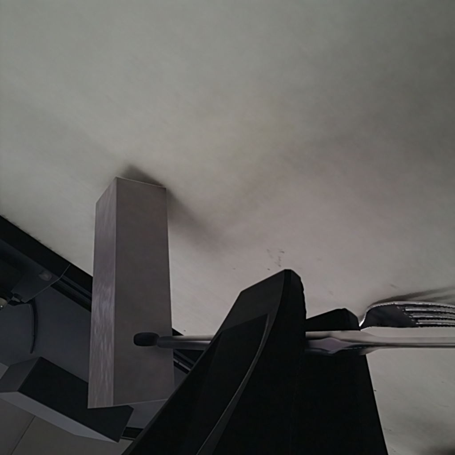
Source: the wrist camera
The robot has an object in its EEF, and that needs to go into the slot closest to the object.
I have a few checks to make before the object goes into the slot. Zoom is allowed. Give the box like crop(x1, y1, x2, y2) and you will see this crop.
crop(110, 270, 240, 400)
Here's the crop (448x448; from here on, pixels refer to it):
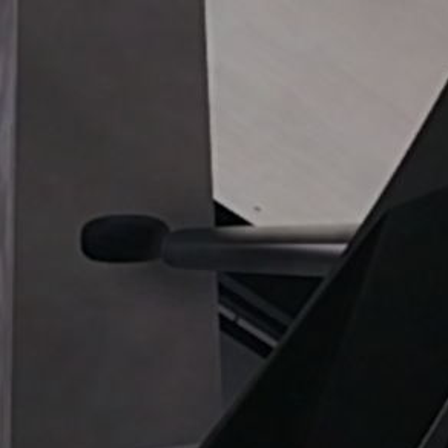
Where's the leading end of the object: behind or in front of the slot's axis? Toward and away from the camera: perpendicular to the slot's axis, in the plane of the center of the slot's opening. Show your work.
Leading end at (192, 248), slot at (126, 238)
Gap along the axis ≈ 4.0 mm
Pushed straight in, it lands at (178, 253)
Its miss has a component of 46.1 px away from the viewer
Scale that way ≈ 7.25 px/mm
Offset = 46.1 / 7.25 = 6.4 mm
So: behind
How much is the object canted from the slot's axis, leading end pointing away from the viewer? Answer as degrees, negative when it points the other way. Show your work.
Leading end at (192, 248)
30 mm back along its center line: (284, 247)
If it were straight, that would be at (314, 208)
The difference has a component of 37.6 px toward the viewer
At about 7.87 px/mm, that's 37.6 / 7.87 = 4.8 mm
Its back end leans asin(4.8 / 30) = 9° that way, so its leading end points away from the viewer
So: 9
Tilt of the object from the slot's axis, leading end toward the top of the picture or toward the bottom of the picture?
up
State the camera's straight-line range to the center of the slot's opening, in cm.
17.7 cm
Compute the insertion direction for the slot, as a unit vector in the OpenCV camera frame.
[-0.57, 0.37, 0.73]
